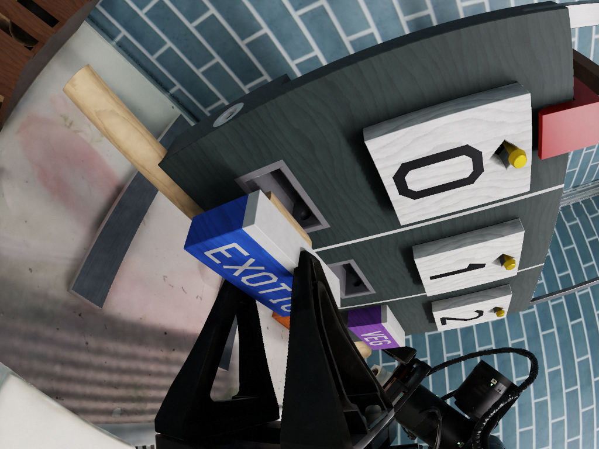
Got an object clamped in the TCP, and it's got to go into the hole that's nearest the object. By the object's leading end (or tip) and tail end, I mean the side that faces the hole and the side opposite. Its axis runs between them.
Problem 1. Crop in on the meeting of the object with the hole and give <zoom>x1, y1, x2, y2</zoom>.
<zoom>180, 110, 390, 320</zoom>
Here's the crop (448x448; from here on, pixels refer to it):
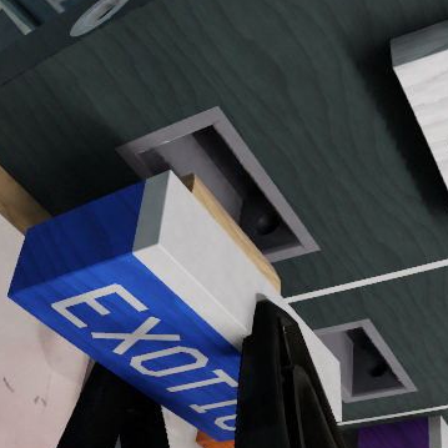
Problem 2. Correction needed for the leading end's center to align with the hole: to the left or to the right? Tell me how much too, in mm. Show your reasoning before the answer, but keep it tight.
Leading end at (208, 232), hole at (223, 201)
Gap along the axis ≈ 7.7 mm
Pushed straight in, it lands at (213, 208)
Its miss has a component of 8.0 px to the left
Scale that way ≈ 4.17 px/mm
Offset = 8.0 / 4.17 = 1.9 mm
=> 1.9 mm right
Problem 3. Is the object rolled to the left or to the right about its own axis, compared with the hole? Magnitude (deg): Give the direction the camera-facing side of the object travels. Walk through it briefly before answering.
Across its leading end, its midline runs from (179, 242) to (238, 222)
Matched to the hole, that would run from (180, 242) to (238, 222)
So it's rolled about 1° to the right
=> 1° right
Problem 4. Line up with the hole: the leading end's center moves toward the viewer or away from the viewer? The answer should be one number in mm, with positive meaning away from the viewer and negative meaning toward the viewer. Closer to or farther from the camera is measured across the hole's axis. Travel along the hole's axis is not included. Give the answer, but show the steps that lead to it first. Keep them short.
Leading end at (208, 232), hole at (223, 201)
Gap along the axis ≈ 7.7 mm
Pushed straight in, it lands at (213, 208)
Its miss has a component of 9.2 px away from the viewer
Scale that way ≈ 2.81 px/mm
Offset = 9.2 / 2.81 = 3.3 mm
=> -3.3
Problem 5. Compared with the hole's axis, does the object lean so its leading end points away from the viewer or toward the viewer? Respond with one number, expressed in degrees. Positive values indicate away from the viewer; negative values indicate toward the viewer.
0
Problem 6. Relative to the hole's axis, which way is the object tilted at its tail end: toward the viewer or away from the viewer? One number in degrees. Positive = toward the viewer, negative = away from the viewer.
0
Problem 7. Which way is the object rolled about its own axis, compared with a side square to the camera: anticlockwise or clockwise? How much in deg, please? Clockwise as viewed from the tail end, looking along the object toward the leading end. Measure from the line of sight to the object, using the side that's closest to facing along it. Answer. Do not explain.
35° anticlockwise
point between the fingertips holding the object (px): (195, 336)
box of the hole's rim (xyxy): [137, 124, 300, 262]
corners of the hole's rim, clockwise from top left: (137, 154), (212, 124), (300, 244), (232, 262)
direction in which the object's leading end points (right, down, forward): [0.03, -0.78, 0.62]
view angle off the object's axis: 51°
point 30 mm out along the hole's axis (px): (203, 305)
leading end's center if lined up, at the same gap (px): (218, 225)
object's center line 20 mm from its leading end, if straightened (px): (194, 303)
